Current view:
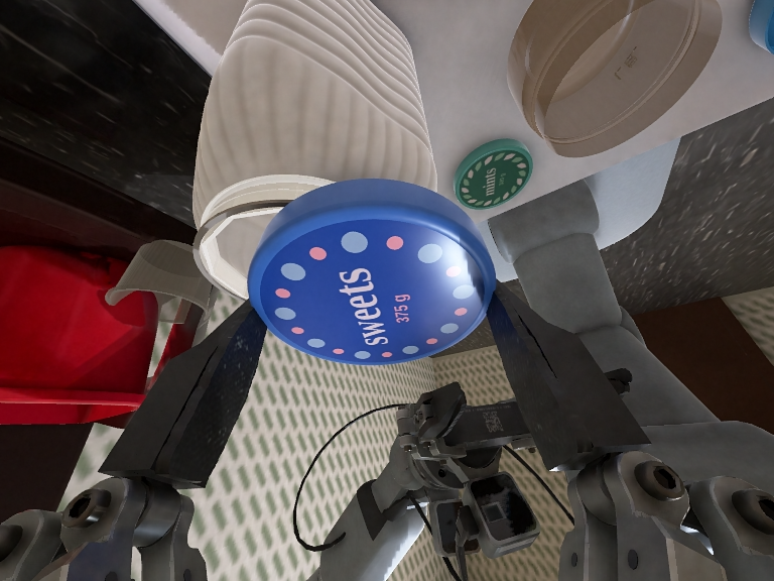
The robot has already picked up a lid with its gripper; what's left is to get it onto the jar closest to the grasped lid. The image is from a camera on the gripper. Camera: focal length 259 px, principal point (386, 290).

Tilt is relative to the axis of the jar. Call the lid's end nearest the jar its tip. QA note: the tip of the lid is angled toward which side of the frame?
Right
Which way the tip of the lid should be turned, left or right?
It should be turned to the left.
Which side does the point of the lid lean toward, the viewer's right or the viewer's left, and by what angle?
The viewer's right, 3°
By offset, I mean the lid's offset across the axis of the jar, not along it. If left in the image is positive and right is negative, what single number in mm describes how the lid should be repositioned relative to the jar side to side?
+26.5 mm
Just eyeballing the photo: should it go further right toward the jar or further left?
It should go further left.
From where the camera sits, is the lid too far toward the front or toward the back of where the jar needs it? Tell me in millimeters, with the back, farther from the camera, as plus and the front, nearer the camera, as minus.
-11.2 mm
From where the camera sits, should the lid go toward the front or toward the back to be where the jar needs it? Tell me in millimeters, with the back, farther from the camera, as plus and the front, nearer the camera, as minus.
+11.2 mm
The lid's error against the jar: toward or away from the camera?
Toward
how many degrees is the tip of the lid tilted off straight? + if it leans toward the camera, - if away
-13°
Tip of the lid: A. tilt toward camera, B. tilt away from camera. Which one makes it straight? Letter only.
A
